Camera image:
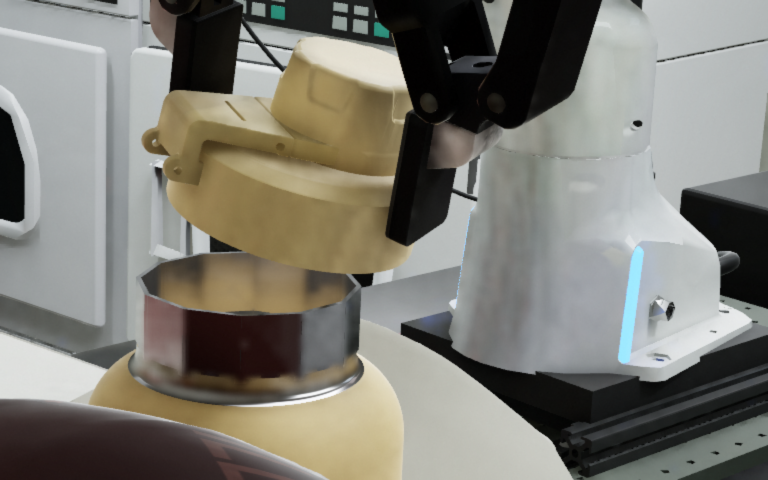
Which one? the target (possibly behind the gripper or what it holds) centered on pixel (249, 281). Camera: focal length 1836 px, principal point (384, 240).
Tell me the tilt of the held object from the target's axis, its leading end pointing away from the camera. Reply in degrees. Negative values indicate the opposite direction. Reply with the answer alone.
+6

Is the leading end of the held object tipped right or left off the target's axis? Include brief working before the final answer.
Leading end at (289, 218)
30 mm back along its center line: (317, 117)
If it were straight, that would be at (293, 111)
The difference has a component of 24.8 px right
At about 3.71 px/mm, that's 24.8 / 3.71 = 6.7 mm
Its back end leans asin(6.7 / 30) = 13° that way, so its leading end points left
Final answer: left

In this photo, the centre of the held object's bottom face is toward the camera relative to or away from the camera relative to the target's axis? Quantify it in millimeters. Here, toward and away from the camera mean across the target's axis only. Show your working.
Leading end at (289, 218), target at (249, 281)
Gap along the axis ≈ 20.4 mm
Pushed straight on, it lands at (287, 289)
Its miss has a component of 6.4 px toward the camera
Scale that way ≈ 1.04 px/mm
Offset = 6.4 / 1.04 = 6.2 mm
Final answer: toward, 6.2 mm

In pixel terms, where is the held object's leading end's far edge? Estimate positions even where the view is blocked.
(292, 176)

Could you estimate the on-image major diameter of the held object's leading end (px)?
253 px

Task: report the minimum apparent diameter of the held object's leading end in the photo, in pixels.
87 px

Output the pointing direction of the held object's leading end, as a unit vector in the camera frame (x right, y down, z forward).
[-0.27, 0.90, 0.35]

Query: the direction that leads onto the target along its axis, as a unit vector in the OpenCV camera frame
[-0.04, 0.96, 0.26]

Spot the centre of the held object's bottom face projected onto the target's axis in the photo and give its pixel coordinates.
(251, 211)
